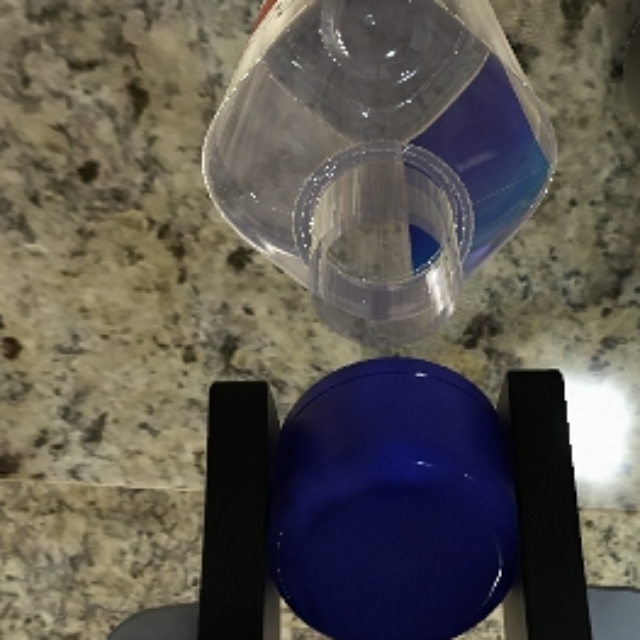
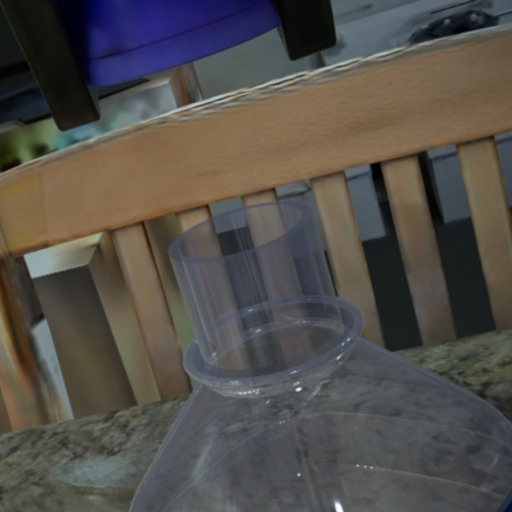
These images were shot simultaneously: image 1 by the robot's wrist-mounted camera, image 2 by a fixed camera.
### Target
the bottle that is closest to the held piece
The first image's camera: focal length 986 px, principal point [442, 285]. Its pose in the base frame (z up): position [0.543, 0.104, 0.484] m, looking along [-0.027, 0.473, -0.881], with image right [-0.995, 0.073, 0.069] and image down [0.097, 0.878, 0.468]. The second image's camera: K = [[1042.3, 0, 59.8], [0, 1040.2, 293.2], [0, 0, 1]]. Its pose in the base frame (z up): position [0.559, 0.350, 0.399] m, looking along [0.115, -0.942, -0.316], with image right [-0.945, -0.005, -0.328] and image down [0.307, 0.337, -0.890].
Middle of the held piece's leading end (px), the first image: [392, 455]
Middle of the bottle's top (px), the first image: [385, 281]
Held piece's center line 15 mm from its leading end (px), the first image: [395, 527]
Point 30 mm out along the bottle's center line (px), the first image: [389, 384]
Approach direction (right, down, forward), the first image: [-0.07, -0.47, 0.88]
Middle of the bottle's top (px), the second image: [238, 230]
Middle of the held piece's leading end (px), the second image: [185, 52]
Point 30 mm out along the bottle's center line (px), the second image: [188, 62]
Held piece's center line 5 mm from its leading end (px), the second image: [176, 19]
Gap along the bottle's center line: 33.0 mm
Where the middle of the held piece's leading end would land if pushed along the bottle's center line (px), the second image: [244, 247]
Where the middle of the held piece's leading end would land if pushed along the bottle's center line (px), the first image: [387, 331]

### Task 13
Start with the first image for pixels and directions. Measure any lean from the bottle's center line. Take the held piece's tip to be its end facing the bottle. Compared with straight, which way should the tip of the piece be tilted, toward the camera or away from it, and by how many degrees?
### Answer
Toward the camera, 2°

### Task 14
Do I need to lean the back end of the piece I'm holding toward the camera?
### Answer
No.

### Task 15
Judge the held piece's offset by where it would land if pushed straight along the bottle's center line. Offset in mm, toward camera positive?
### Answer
-9.4 mm

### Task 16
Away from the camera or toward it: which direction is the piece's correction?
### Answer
Toward the camera.
